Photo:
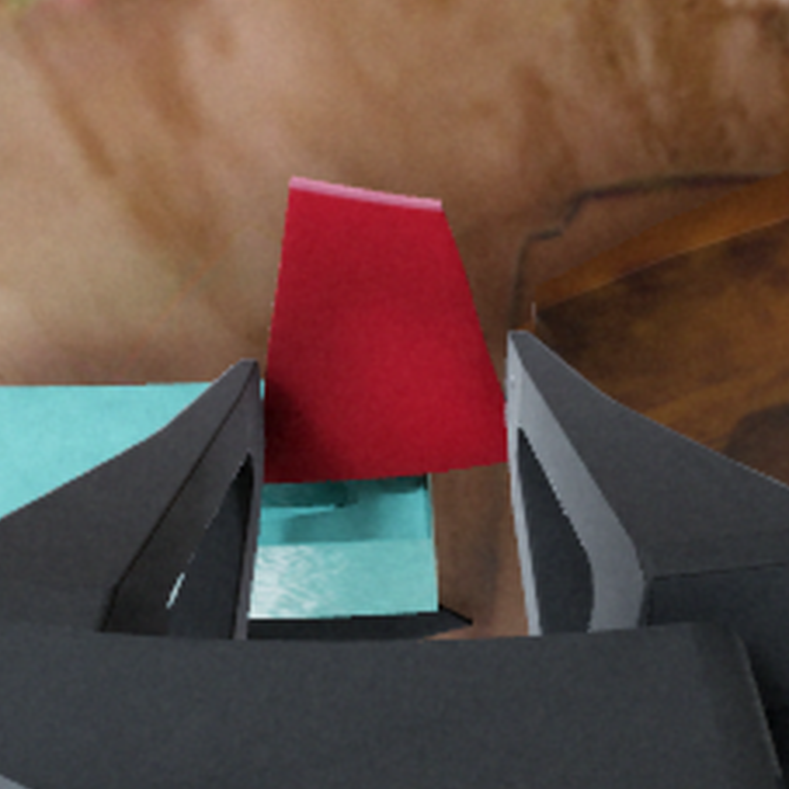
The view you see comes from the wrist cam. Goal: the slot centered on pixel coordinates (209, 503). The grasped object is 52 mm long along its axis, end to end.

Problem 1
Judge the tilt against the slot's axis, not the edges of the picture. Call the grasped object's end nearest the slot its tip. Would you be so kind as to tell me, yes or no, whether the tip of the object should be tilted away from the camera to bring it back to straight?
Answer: Yes
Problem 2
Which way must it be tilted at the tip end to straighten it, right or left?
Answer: right
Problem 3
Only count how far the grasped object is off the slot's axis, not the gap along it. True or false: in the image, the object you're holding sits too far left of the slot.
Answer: False
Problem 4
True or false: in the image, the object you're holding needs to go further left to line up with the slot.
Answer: True
